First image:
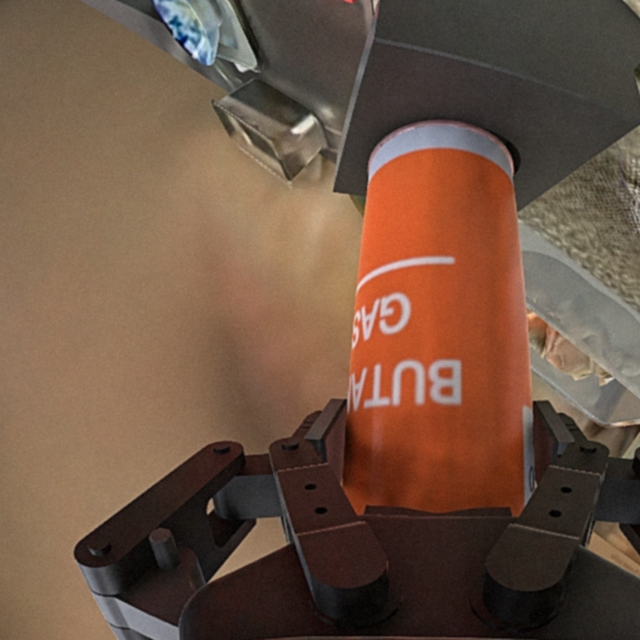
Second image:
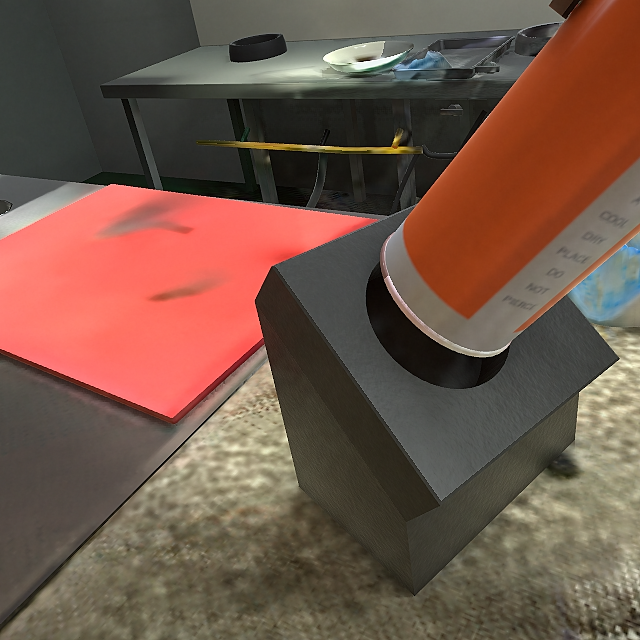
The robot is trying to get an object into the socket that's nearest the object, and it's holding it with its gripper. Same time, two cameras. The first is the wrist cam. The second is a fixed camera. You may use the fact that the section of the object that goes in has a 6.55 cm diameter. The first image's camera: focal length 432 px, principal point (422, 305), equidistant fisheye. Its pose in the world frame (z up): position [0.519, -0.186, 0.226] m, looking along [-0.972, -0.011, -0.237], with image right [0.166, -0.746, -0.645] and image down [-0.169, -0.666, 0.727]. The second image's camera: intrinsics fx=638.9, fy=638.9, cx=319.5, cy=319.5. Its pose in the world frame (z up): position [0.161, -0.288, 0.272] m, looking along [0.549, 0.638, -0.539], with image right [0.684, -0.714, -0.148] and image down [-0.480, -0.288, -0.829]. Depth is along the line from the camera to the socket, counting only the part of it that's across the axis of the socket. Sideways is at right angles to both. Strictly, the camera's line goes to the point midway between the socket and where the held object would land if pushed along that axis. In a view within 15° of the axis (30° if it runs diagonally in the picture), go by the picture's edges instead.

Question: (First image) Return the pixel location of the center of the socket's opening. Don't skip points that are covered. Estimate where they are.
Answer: (449, 163)
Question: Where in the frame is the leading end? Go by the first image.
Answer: (440, 171)
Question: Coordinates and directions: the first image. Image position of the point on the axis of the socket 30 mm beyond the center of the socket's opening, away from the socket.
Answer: (448, 221)
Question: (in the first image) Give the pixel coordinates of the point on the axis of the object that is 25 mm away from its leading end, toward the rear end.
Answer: (440, 215)
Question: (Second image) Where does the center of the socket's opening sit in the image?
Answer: (440, 314)
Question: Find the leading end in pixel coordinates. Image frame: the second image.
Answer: (446, 291)
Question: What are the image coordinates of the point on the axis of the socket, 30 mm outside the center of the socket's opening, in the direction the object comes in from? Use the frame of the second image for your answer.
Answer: (478, 276)
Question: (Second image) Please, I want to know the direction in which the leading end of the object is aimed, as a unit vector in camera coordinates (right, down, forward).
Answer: [-0.47, 0.59, 0.66]
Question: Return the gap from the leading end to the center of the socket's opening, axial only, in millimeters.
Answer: 7.6
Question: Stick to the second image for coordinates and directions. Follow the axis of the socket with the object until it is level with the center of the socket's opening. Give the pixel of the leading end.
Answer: (437, 300)
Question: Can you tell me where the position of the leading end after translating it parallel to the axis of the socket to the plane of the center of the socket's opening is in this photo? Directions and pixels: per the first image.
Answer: (441, 157)
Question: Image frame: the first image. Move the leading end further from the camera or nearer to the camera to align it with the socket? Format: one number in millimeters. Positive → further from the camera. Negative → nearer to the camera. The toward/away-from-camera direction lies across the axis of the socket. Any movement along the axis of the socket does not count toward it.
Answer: 5.0
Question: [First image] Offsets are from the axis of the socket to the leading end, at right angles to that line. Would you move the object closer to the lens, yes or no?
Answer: No
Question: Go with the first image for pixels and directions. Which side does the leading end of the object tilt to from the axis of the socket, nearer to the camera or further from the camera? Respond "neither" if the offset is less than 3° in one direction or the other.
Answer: Further
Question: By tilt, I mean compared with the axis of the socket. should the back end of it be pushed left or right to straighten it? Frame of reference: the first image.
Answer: left
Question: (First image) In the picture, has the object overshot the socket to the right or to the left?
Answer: It has overshot to the left.
